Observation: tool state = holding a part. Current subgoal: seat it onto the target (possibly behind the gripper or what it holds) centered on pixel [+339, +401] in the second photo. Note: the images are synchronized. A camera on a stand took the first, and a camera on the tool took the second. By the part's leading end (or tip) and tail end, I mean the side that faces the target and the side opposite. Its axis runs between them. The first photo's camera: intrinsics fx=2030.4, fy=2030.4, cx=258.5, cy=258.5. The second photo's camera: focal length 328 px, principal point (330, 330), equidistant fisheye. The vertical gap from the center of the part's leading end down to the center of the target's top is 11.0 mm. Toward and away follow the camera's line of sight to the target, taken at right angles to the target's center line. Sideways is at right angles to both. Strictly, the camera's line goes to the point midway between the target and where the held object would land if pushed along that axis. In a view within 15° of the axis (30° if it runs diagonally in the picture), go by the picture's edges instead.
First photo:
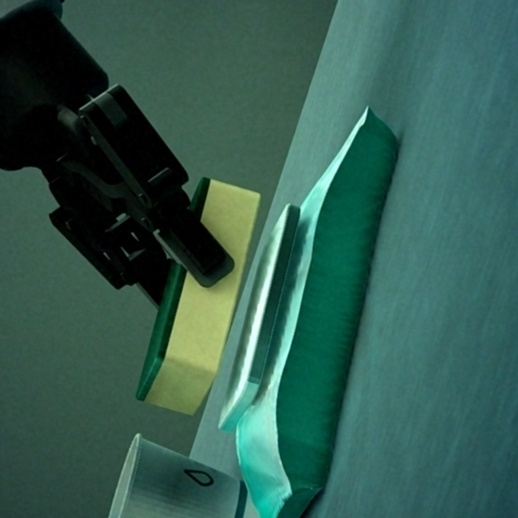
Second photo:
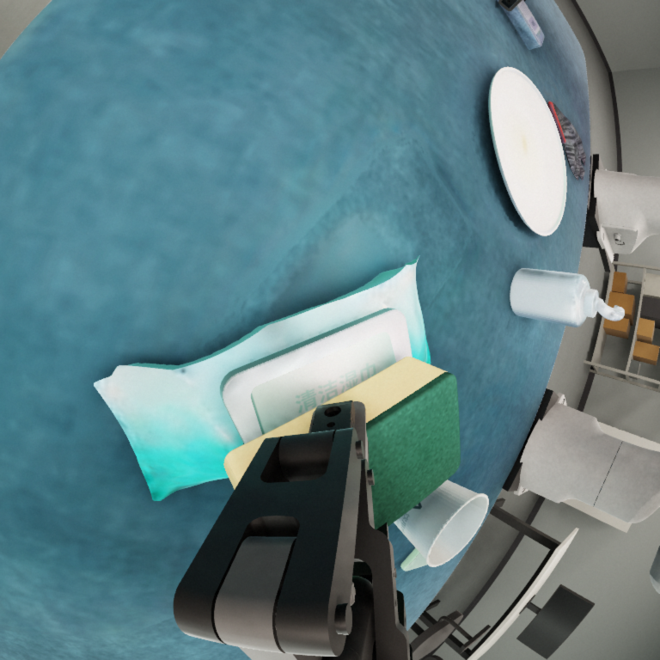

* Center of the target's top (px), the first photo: (252, 316)
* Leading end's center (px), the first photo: (228, 305)
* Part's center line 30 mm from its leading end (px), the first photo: (171, 288)
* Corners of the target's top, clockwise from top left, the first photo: (290, 197), (243, 392), (215, 433), (260, 249)
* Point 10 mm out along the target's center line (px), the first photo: (233, 311)
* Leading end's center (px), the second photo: (341, 453)
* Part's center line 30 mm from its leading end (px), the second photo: (377, 485)
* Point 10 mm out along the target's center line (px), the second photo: (350, 408)
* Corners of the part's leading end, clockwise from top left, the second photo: (217, 455), (410, 352), (422, 445), (271, 542)
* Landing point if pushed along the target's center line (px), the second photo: (329, 443)
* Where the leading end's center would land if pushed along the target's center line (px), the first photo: (248, 311)

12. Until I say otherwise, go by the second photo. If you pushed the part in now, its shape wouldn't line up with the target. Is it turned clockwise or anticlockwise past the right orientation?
It's turned anticlockwise past it.

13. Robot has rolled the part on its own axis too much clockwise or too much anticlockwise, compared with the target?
anticlockwise

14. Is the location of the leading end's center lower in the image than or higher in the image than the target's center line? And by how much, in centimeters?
Lower, 2.00 cm

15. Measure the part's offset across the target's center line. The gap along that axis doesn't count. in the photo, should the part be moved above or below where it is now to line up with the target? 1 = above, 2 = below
1

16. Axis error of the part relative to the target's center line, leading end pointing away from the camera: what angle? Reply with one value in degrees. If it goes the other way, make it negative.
0

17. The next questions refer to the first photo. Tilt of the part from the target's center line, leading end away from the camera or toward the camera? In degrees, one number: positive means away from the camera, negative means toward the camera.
0

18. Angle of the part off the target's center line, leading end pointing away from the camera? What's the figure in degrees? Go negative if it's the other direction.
0
